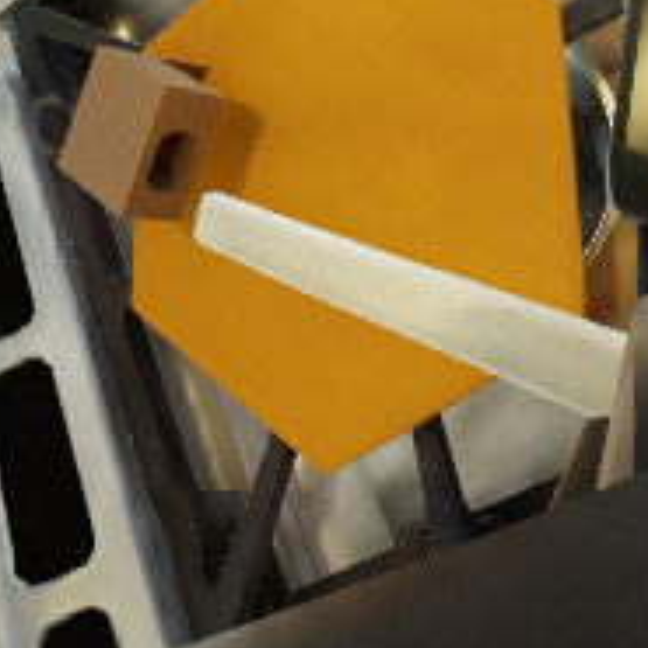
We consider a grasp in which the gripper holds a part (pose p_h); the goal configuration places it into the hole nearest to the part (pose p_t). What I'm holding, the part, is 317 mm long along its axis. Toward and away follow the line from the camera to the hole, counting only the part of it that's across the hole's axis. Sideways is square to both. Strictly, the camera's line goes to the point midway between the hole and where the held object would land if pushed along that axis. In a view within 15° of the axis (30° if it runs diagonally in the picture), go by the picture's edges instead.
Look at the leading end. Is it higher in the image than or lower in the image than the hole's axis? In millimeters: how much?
Lower, 7.1 mm
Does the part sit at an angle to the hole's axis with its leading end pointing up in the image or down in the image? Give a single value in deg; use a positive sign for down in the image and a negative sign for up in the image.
8
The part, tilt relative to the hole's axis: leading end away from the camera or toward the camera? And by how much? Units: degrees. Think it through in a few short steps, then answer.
If it were straight, the part would be seen about 43° from end-on
It's seen about 33° from end-on
Its tail end leans 43 - 33 = 10° toward the camera, so its leading end points away from the camera
Answer: Away, 10 degrees
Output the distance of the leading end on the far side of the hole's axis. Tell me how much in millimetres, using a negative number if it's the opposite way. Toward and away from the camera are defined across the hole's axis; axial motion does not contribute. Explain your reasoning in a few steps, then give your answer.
Leading end at (205,216), hole at (171,161)
Gap along the axis ≈ 27.5 mm
Pushed straight in, it lands at (156,179)
Its miss has a component of 1.5 px toward the camera
Scale that way ≈ 2.5 px/mm
Offset = 1.5 / 2.5 = 0.6 mm
Answer: -0.6
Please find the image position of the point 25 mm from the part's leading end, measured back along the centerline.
(252,234)
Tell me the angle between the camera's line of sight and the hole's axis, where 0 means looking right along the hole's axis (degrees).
40 degrees
